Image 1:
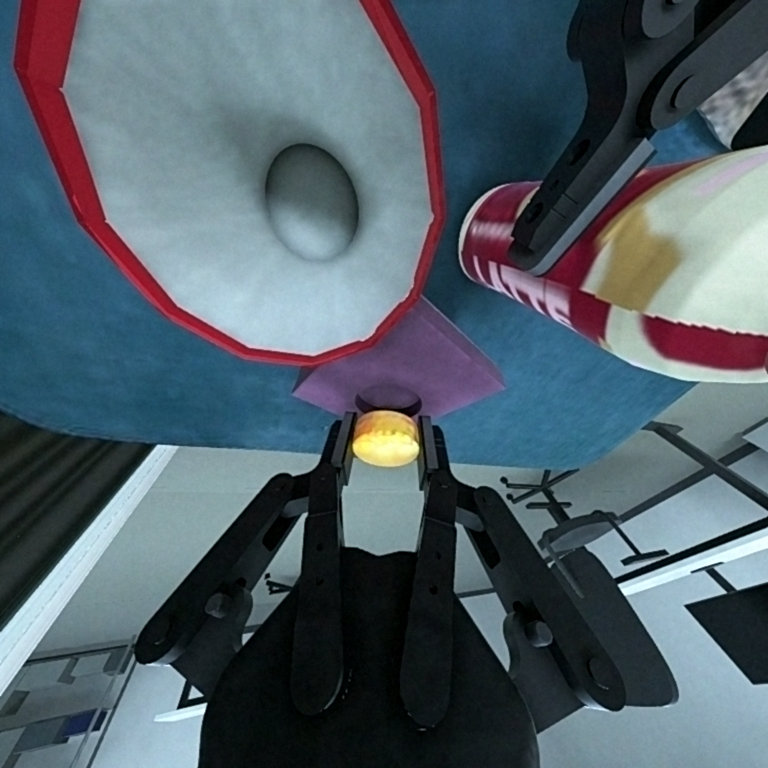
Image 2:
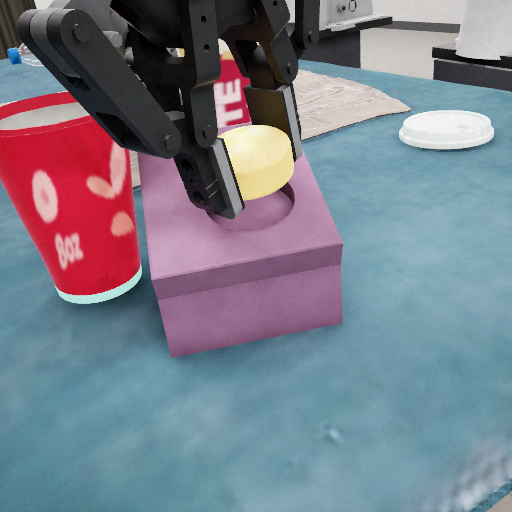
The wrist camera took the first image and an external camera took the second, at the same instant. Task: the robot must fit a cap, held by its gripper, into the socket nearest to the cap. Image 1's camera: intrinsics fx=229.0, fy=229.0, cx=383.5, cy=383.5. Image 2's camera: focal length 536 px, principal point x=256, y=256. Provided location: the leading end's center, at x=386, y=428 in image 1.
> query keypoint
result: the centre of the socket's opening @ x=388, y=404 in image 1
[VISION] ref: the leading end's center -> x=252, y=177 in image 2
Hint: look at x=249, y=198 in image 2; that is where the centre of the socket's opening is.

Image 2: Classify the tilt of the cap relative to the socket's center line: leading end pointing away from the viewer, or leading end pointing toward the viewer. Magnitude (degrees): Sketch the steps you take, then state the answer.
If it were straight, the cap would be seen about 48° from end-on
It's seen about 56° from end-on
Its back end leans 56 - 48 = 8° away from the viewer, so its leading end points toward the viewer
Final answer: 8° toward
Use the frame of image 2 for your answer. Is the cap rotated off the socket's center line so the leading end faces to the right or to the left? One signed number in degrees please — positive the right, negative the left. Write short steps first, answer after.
Leading end at x=252, y=177
10 mm back along its center line: x=248, y=158
If it were straight, that would be at x=251, y=160
The difference has a component of 2.8 px to the left
At about 2.23 px/mm, that's 2.8 / 2.23 = 1.3 mm
Its back end leans asin(1.3 / 10) = 7° that way, so its leading end points to the right
Final answer: 7
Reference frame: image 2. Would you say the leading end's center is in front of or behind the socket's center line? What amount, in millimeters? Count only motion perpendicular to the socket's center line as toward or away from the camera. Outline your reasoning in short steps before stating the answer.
Image 2: leading end at x=252, y=177, socket at x=249, y=198
Image 1: leading end at x=386, y=428, socket at x=388, y=404
Let g be the gap along the axis, d the offset away from image 2's camera, and s the offset to the right in image 2
s ≈ 2.2 mm
In image 2 it looks 9.8 mm out along the axis: 0.72 g + 0.69 d = 9.8
In image 1 it looks 15.1 mm out along the axis: 0.84 g - 0.36 d + 0.4 s = 15.1
Solving: g = 15.9 mm, d = -2.4 mm
Final answer: 2.4 mm in front
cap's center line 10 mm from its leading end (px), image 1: x=385, y=442
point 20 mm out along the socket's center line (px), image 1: x=386, y=432
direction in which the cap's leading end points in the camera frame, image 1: [0.06, -0.67, 0.74]
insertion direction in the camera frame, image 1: [0.07, -0.79, 0.61]
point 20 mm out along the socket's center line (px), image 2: x=247, y=167
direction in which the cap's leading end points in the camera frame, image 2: [0.17, 0.72, 0.67]
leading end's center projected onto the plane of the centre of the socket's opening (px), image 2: x=254, y=201
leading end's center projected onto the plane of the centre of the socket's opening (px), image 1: x=387, y=407
